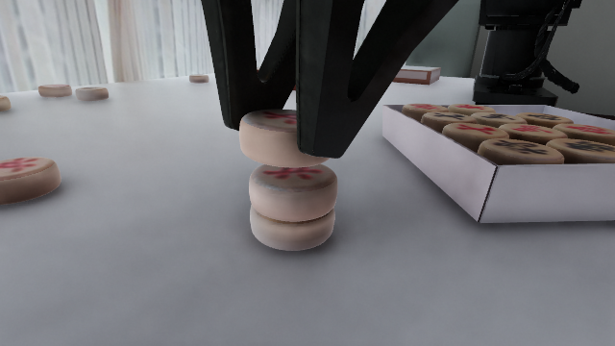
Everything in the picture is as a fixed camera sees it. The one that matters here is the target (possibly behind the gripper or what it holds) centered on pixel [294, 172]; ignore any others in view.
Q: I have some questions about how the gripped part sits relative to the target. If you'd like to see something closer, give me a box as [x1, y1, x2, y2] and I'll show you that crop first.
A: [190, 50, 350, 210]
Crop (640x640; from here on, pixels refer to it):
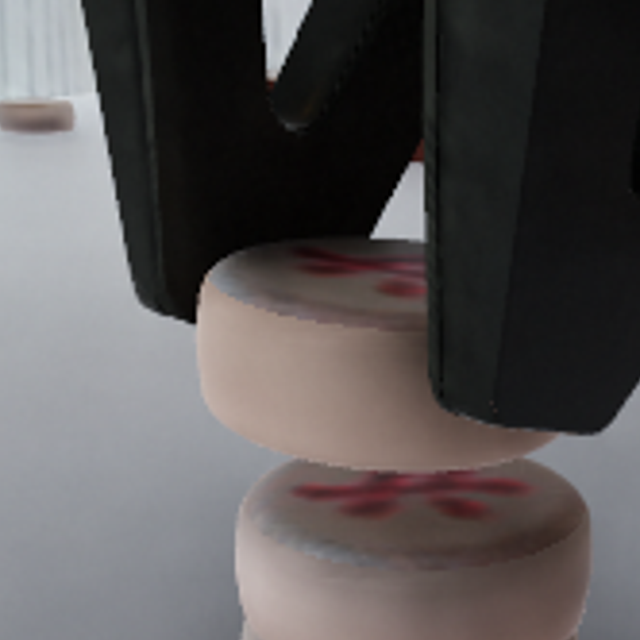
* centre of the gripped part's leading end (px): [389, 411]
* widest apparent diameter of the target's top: 347 px
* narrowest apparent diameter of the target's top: 129 px
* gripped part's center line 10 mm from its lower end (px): [397, 272]
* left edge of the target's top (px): [241, 488]
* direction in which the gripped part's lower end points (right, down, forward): [-0.07, 0.92, 0.38]
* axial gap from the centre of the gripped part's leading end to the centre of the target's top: 6.7 mm
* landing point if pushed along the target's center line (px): [389, 498]
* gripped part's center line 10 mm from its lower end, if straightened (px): [390, 272]

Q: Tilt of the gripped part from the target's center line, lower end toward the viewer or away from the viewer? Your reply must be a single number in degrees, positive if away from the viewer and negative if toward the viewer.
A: +1

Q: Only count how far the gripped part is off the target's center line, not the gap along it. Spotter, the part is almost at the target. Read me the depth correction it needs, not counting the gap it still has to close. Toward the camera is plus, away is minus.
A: -1.7 mm

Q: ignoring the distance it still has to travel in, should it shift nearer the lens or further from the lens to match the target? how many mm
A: further from the lens, 1.7 mm

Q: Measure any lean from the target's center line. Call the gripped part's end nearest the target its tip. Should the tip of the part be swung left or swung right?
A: It should be swung right.
